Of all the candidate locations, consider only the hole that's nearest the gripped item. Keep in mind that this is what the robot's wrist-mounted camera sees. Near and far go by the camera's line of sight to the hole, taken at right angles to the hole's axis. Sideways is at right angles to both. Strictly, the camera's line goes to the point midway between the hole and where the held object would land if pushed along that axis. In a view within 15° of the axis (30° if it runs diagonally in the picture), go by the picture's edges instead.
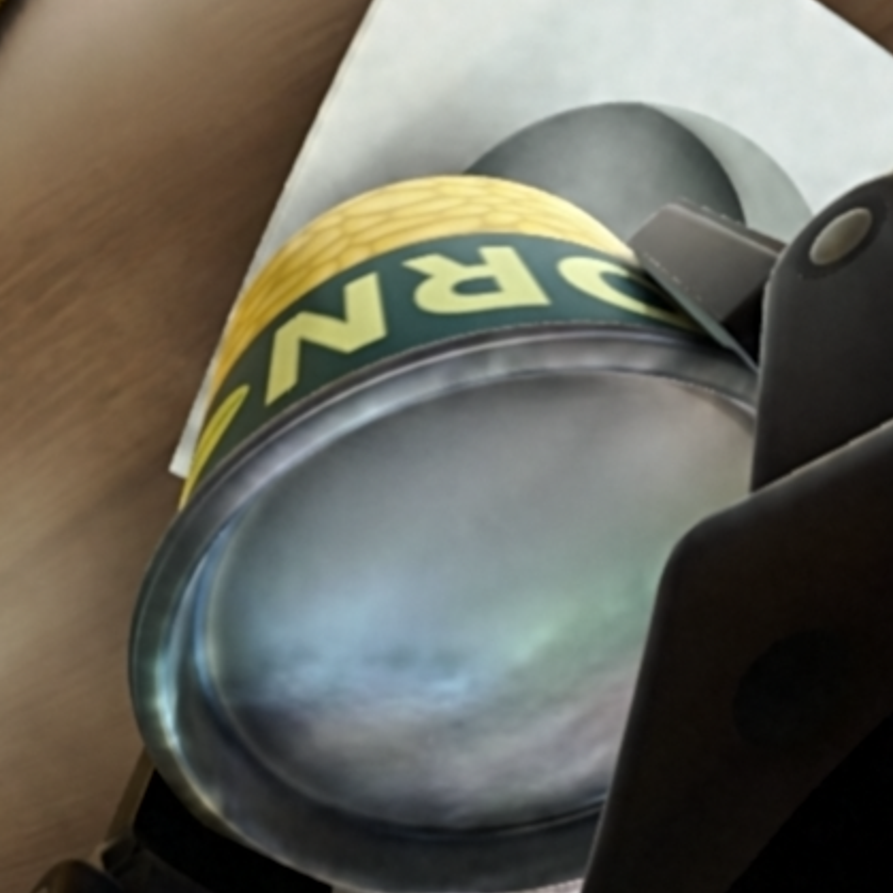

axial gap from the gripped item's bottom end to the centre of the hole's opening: 4 mm
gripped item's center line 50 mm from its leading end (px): (524, 658)
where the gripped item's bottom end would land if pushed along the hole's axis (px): (448, 395)

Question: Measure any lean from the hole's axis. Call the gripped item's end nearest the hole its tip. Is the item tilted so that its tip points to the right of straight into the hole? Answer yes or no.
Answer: no

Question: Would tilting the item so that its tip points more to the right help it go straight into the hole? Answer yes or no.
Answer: yes
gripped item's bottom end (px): (450, 405)
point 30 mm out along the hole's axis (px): (692, 417)

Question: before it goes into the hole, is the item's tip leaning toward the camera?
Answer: yes

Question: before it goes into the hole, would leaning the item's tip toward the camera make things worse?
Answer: yes
